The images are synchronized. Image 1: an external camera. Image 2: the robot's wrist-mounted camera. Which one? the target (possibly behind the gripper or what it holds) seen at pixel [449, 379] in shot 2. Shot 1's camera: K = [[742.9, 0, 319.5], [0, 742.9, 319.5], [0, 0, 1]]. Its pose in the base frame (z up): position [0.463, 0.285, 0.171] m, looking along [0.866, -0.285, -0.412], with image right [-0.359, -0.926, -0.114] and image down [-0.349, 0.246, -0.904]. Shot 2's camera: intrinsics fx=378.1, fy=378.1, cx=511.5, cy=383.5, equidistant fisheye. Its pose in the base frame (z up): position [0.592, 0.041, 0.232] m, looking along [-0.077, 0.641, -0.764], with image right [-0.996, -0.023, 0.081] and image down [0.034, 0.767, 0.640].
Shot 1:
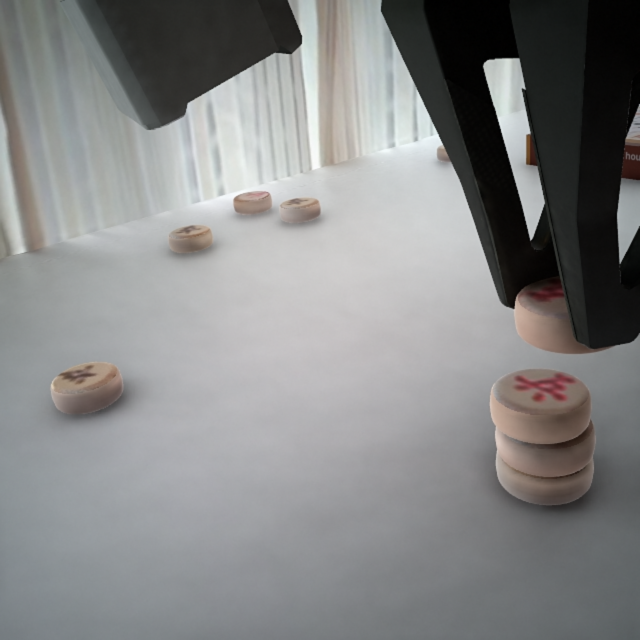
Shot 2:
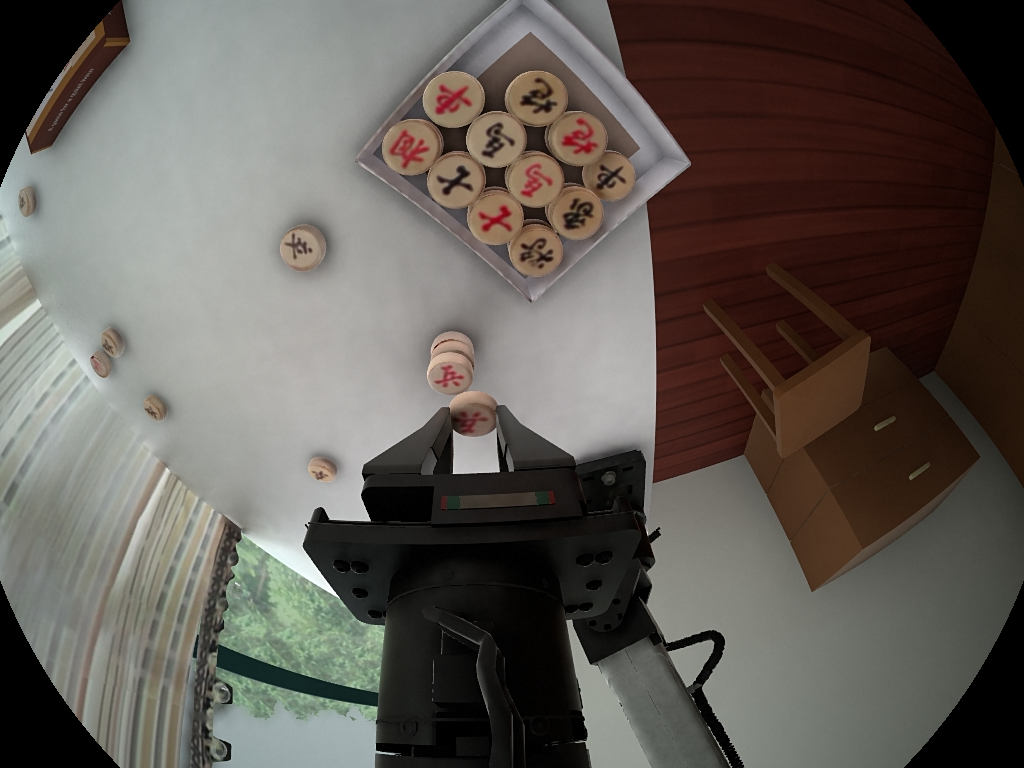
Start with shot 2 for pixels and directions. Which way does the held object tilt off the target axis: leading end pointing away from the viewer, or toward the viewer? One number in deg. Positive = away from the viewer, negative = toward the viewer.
-1

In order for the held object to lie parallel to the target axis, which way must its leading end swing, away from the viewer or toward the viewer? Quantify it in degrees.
1 degree away

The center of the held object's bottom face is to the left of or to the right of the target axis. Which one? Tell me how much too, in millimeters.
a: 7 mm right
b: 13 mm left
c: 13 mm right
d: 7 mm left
c

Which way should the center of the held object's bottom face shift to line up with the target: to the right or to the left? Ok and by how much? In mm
13 mm left

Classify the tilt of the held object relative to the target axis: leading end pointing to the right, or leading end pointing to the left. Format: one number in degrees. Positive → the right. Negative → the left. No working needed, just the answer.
0
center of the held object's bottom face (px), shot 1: (571, 331)
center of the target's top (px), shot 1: (539, 388)
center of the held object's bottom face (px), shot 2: (473, 407)
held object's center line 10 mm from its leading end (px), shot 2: (473, 421)
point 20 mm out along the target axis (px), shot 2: (448, 403)
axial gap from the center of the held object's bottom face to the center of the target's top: 23 mm
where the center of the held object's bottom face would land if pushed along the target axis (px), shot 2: (473, 380)
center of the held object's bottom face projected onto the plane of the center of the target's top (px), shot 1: (569, 412)

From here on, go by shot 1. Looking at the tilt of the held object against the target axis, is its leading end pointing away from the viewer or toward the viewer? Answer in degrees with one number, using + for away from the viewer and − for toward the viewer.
+1
